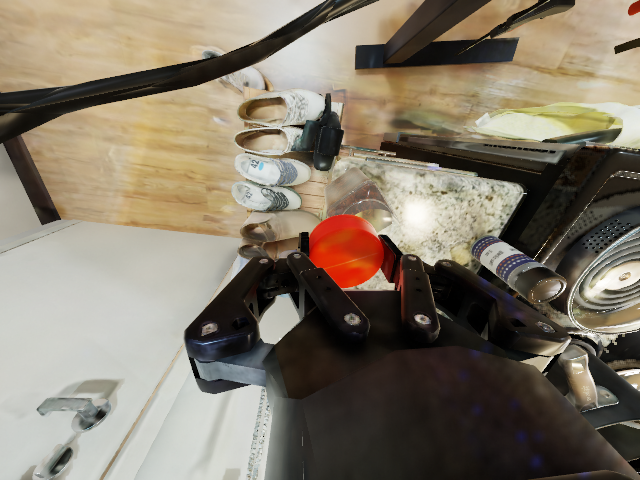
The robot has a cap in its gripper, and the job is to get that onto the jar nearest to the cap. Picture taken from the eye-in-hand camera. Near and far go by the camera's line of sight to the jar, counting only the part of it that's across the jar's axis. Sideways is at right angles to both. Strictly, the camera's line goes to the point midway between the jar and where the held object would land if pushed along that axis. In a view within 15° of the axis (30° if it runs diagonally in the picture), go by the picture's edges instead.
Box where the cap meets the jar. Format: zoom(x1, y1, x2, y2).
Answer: zoom(250, 150, 440, 340)
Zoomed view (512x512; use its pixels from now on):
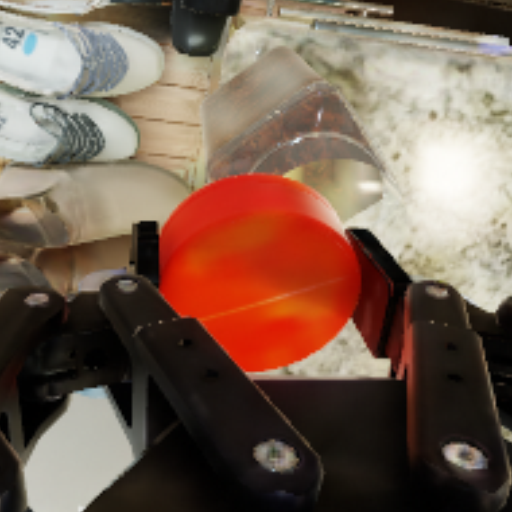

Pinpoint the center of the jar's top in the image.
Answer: x=326, y=234

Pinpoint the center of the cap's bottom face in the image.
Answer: x=249, y=255

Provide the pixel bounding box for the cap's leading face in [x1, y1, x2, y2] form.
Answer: [155, 172, 341, 325]

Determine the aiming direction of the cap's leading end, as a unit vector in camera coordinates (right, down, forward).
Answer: [-0.05, -0.54, 0.84]

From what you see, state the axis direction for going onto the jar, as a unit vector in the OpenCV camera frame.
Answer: [-0.02, -0.47, 0.88]

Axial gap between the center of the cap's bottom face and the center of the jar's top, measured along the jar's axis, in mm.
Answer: 8.8 mm

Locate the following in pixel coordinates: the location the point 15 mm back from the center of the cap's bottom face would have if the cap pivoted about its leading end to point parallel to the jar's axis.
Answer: x=255, y=282

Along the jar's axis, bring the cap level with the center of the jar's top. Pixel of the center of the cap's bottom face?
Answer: x=245, y=241

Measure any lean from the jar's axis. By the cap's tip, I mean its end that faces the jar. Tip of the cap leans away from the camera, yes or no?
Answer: No

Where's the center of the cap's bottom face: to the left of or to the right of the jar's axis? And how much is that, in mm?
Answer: 24.2 mm left

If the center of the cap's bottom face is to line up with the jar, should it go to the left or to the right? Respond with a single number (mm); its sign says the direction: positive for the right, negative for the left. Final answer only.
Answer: 24.2

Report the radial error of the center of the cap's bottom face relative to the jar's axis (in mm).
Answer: 25.3
